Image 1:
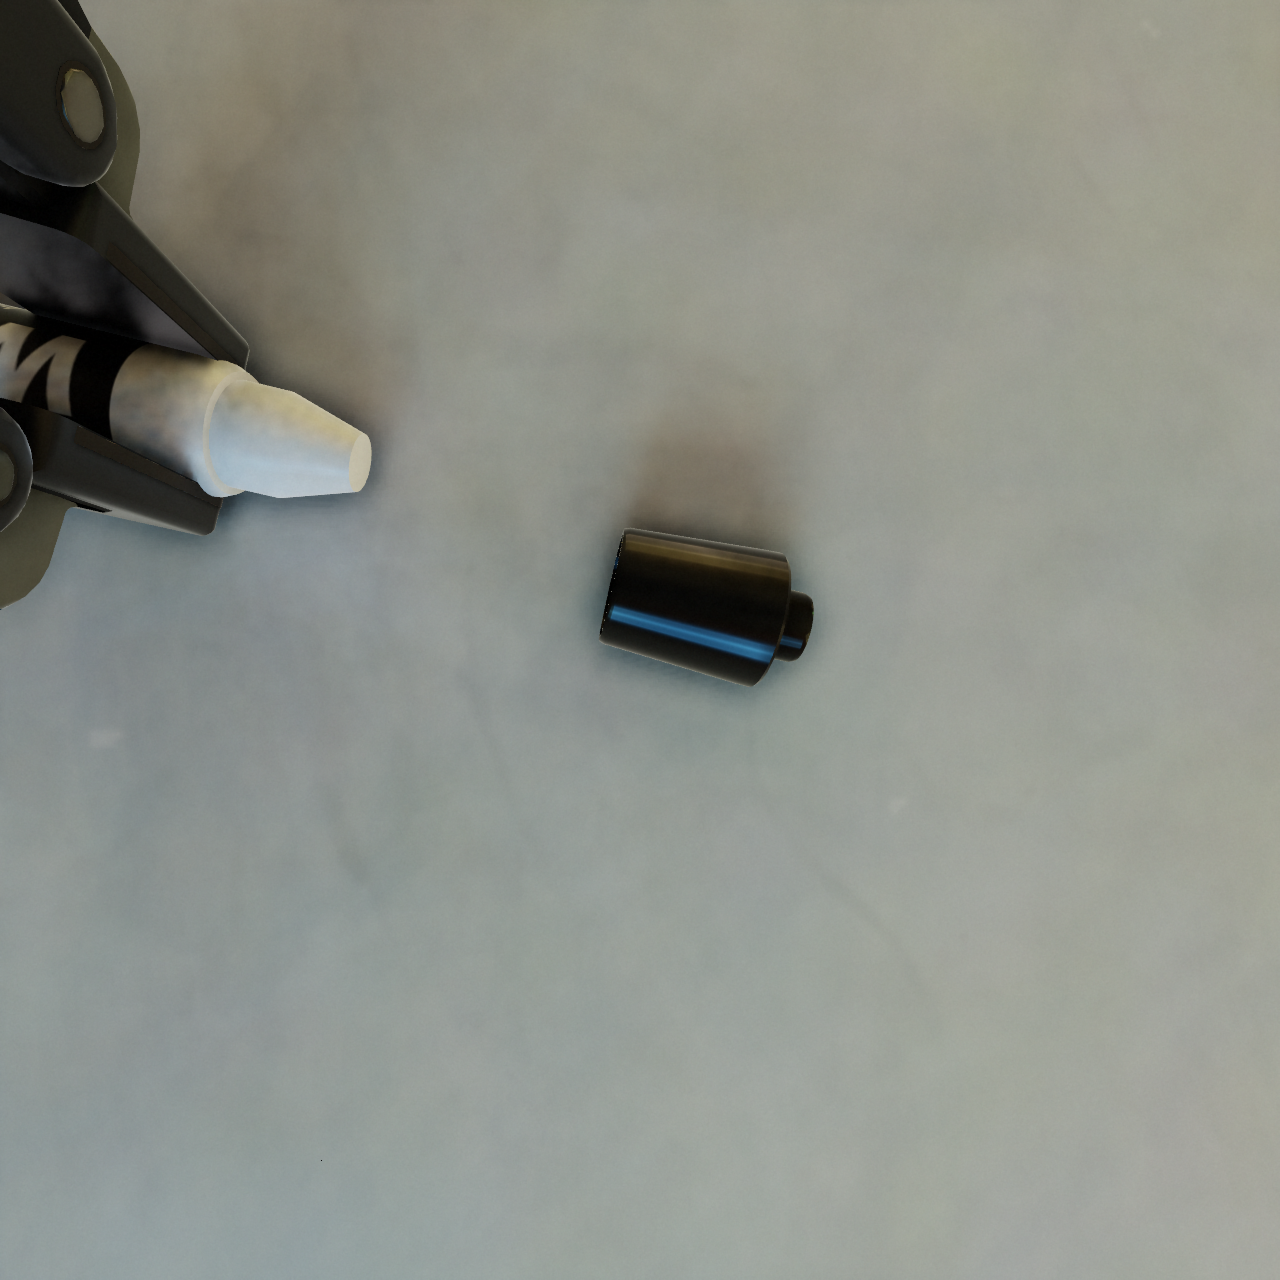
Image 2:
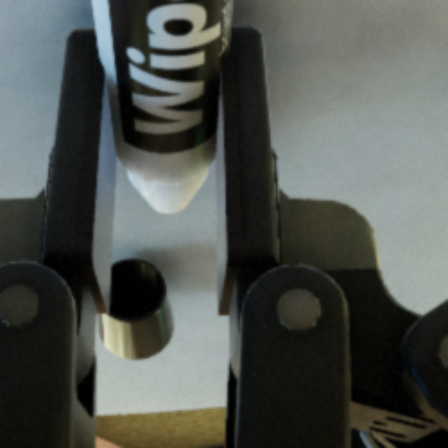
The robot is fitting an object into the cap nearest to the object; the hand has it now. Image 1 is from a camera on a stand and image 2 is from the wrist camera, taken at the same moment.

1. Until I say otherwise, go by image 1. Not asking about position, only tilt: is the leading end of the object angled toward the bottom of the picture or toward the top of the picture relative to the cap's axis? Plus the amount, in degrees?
0 deg
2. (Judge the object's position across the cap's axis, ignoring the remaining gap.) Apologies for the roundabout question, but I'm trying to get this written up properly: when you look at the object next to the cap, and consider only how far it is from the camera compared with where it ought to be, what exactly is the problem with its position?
It's too far from the camera
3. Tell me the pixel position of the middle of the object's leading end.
[360, 463]
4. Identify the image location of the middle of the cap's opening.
[611, 584]
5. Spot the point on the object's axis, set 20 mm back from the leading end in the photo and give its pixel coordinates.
[211, 427]
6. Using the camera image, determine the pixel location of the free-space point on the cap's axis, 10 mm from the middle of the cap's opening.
[540, 568]
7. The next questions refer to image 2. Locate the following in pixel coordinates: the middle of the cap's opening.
[131, 289]
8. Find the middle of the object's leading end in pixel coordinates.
[168, 195]
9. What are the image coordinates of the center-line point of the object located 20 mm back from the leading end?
[166, 130]
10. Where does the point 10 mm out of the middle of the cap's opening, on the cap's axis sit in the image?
[128, 270]
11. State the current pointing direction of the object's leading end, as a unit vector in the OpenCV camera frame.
[0.04, 0.66, 0.75]
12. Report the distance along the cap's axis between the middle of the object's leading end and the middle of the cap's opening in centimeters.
3.7 cm
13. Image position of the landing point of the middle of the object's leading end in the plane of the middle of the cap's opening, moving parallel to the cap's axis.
[170, 281]
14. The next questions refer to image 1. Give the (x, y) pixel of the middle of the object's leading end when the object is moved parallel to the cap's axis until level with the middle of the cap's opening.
[624, 526]
